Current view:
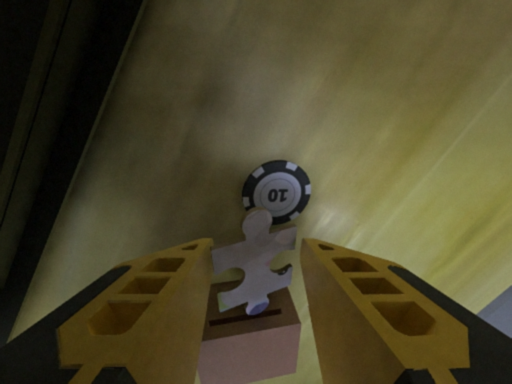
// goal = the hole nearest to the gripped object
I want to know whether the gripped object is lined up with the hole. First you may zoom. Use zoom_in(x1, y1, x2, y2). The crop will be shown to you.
zoom_in(120, 160, 330, 370)
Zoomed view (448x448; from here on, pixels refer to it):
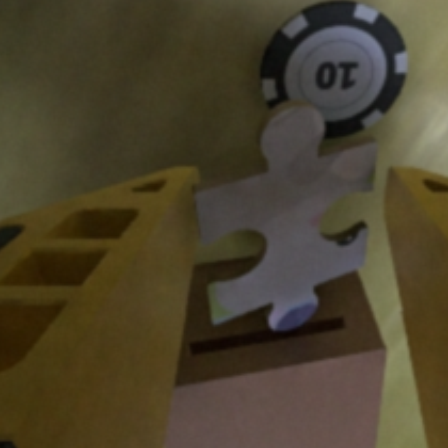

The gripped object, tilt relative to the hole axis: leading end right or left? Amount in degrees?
Left, 1°

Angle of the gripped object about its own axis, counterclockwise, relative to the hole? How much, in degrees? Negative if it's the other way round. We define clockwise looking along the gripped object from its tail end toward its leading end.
+13

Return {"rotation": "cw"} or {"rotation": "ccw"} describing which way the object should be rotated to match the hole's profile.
{"rotation": "cw"}

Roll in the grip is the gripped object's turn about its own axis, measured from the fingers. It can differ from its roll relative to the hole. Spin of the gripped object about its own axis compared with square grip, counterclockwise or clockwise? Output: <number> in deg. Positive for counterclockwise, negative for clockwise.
+22

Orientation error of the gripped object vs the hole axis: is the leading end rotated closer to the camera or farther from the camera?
Farther

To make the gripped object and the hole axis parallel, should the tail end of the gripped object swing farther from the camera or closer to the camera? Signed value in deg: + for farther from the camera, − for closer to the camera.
+3

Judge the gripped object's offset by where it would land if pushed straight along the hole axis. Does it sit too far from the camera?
Yes.

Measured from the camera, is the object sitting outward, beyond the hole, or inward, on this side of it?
Outward
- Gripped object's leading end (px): (292, 323)
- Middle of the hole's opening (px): (268, 335)
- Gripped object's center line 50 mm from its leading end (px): (291, 183)
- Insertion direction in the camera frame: [0.02, 0.91, 0.42]
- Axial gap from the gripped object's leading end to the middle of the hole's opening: 2.4 mm
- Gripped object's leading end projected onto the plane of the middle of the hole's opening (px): (292, 329)
